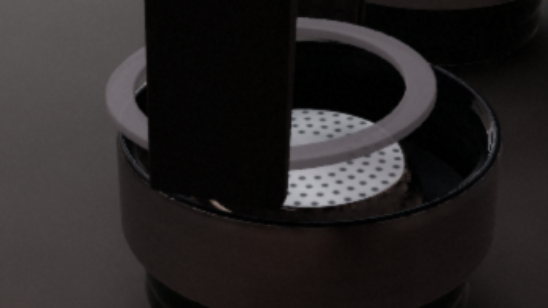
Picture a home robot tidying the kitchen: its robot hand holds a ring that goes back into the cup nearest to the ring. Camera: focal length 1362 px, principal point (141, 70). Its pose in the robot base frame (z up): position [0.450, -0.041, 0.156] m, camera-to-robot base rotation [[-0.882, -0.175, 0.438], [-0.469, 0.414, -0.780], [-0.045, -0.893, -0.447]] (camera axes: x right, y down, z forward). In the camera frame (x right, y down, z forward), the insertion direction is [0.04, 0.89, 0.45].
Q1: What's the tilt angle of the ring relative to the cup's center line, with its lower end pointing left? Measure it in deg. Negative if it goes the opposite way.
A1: -2
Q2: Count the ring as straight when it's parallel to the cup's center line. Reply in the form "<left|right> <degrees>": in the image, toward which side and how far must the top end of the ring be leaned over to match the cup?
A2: right 2
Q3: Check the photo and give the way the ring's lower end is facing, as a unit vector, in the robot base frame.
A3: [-0.04, 0.01, -1.00]
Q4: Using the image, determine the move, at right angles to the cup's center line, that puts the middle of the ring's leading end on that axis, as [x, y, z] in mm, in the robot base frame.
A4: [-7.0, -0.5, 0.0]
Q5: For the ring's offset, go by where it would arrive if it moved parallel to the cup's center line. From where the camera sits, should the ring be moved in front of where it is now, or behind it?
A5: in front
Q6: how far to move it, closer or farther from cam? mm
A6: closer, 2 mm
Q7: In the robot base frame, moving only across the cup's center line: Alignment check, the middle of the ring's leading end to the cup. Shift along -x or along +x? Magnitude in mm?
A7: -x, 7 mm
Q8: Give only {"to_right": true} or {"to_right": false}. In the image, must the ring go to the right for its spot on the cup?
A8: {"to_right": true}
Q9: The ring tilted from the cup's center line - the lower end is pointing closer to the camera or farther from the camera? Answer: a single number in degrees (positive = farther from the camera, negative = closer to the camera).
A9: -1
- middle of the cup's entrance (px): (306, 121)
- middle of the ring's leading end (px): (269, 91)
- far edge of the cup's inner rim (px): (304, 43)
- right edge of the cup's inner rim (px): (491, 123)
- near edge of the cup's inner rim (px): (308, 220)
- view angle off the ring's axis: 64°
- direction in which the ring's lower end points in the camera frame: [0.07, 0.90, 0.43]
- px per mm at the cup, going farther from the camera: 2.7
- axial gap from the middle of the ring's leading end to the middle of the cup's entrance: 5 mm
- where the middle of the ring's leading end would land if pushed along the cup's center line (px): (269, 115)
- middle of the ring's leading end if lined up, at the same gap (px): (306, 97)
